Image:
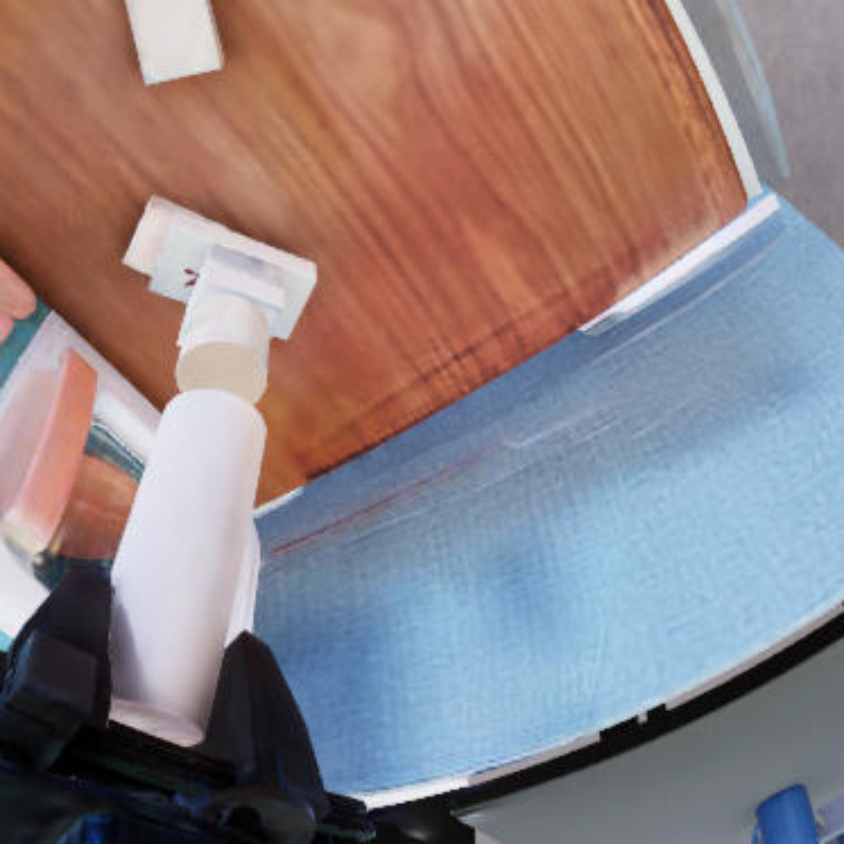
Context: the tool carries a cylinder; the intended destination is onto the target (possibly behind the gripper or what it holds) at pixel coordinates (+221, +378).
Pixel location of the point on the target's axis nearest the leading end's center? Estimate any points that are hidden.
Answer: (212, 437)
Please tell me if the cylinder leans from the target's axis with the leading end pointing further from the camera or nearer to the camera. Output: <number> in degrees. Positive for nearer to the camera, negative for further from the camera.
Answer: 9
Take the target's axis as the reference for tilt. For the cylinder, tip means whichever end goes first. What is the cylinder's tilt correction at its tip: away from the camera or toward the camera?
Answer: The tip needs 9° away from the camera.
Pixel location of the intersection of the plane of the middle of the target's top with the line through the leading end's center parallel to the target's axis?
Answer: (223, 367)
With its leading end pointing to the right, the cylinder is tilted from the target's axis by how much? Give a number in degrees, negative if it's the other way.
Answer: 4
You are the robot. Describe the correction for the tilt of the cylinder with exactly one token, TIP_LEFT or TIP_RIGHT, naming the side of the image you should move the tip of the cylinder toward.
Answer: TIP_LEFT
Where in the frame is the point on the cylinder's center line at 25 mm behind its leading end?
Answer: (196, 495)
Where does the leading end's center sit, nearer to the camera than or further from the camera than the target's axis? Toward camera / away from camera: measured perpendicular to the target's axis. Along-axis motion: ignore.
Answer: nearer
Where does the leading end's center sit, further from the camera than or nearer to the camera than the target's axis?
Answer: nearer
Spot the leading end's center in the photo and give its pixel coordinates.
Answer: (214, 425)
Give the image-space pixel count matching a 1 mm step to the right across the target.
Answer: 3.1
